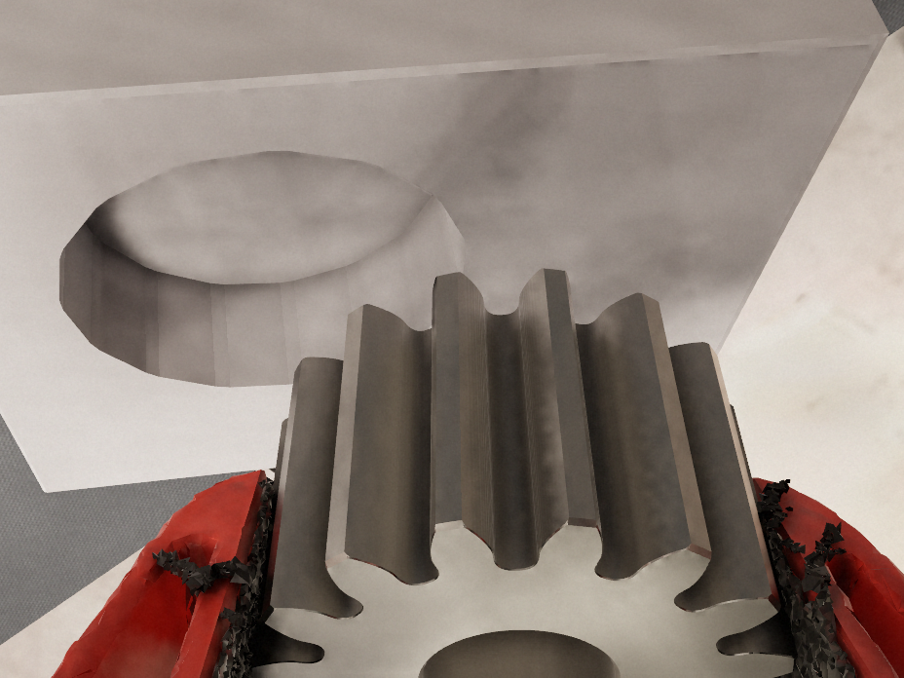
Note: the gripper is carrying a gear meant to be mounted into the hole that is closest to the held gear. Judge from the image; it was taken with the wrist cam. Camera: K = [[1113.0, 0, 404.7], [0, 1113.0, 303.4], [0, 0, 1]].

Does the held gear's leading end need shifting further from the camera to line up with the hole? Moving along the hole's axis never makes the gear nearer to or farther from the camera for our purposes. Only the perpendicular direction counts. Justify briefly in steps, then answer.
Leading end at (505, 434), hole at (267, 286)
Gap along the axis ≈ 22.4 mm
Pushed straight in, it lands at (465, 244)
Its miss has a component of 12.7 px nearer to the camera
Scale that way ≈ 5.44 px/mm
Offset = 12.7 / 5.44 = 2.3 mm
Final answer: yes
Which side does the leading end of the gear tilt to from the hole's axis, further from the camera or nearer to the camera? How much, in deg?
15° further
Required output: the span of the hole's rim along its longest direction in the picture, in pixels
410
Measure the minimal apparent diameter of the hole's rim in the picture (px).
233
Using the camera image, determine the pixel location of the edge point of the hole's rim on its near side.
(229, 154)
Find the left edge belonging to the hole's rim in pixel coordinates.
(66, 315)
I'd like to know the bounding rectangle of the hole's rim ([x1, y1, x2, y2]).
[59, 150, 465, 386]
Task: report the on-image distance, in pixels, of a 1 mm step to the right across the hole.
9.4
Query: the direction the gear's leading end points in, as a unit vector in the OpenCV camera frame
[0.02, -0.68, 0.74]
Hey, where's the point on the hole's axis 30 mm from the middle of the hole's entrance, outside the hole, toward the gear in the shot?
(290, 553)
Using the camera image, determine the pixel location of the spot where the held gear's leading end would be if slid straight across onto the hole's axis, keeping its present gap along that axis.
(284, 478)
